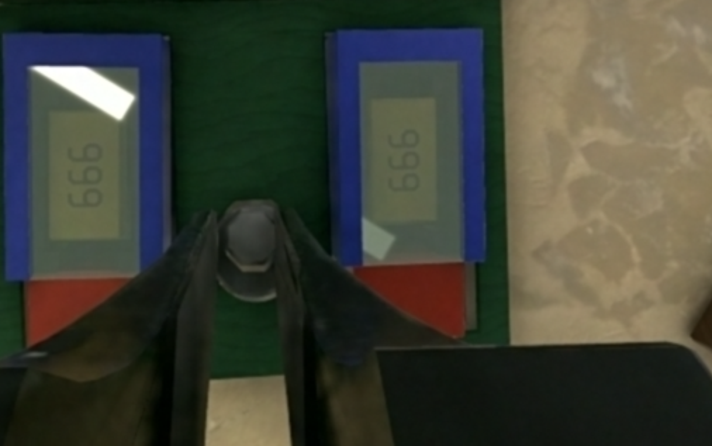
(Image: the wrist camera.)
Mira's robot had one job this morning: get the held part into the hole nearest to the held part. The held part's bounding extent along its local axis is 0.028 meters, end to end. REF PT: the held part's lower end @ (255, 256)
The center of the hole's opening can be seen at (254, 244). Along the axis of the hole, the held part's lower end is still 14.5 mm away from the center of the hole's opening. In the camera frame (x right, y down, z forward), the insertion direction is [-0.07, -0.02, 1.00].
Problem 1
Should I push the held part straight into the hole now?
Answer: No. Tilt the held part's rear end 4 deg to the right and 25 deg toward the bottom of the picture, pivoting on its leading end. Then slide it straight in.
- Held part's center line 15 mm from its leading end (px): (254, 247)
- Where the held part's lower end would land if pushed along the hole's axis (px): (253, 245)
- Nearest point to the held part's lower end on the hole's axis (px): (256, 256)
